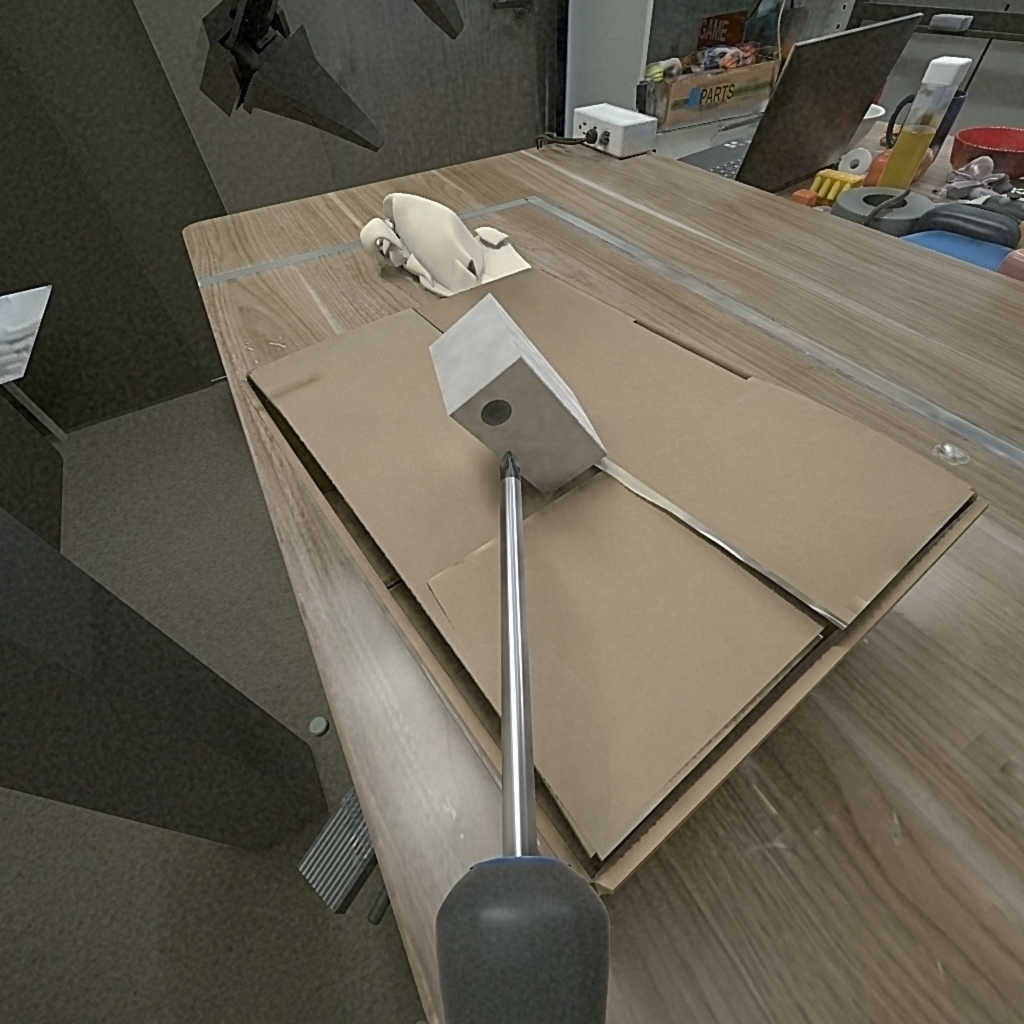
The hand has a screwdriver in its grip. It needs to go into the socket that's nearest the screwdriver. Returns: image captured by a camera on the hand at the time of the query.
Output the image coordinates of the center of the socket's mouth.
[496, 412]
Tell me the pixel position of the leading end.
[509, 451]
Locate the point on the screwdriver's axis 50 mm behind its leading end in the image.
[513, 592]
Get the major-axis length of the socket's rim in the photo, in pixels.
32 px
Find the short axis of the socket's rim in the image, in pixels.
25 px
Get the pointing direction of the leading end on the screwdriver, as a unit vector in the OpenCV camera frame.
[-0.02, -0.75, 0.66]
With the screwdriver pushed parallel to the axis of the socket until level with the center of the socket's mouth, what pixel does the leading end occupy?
[494, 412]
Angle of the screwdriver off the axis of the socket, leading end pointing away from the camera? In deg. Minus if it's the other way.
4
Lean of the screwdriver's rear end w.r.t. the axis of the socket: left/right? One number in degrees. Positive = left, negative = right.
13
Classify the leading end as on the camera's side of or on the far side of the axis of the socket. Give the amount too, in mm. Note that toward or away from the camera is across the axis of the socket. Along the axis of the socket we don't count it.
camera's side, 0.6 mm
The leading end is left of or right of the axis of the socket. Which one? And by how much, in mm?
left, 0.5 mm
